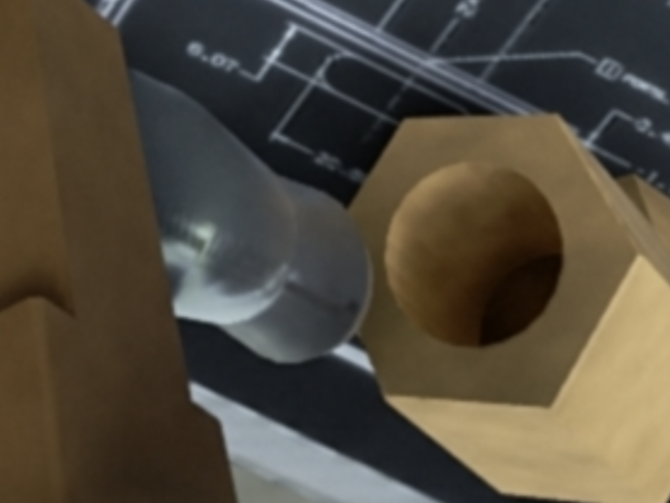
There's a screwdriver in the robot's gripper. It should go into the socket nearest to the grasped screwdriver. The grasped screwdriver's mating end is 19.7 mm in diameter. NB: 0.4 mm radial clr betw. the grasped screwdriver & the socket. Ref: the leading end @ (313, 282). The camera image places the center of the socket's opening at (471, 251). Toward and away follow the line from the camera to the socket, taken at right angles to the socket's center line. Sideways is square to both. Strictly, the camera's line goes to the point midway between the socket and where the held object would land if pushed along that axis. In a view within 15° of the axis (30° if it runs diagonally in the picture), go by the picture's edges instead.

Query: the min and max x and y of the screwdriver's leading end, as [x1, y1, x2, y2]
[251, 208, 377, 361]
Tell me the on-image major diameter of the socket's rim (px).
187 px
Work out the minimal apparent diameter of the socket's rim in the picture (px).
177 px
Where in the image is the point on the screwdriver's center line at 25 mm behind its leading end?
(184, 217)
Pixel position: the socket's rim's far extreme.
(406, 195)
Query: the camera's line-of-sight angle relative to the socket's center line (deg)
30°
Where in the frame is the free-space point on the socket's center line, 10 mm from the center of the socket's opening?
(434, 214)
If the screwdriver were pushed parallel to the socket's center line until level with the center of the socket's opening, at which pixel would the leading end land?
(333, 299)
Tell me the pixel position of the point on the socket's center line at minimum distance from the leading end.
(452, 232)
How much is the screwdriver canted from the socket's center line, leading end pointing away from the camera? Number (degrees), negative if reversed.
0
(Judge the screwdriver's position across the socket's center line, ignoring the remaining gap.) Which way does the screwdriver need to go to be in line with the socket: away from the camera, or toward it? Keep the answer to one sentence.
It needs to go toward the camera.
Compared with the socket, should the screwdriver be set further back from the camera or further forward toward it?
Further forward
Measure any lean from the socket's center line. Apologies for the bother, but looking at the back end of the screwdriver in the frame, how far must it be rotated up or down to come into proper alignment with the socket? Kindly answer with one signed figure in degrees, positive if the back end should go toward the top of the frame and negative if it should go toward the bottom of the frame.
+8°
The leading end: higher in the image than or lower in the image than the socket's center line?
lower
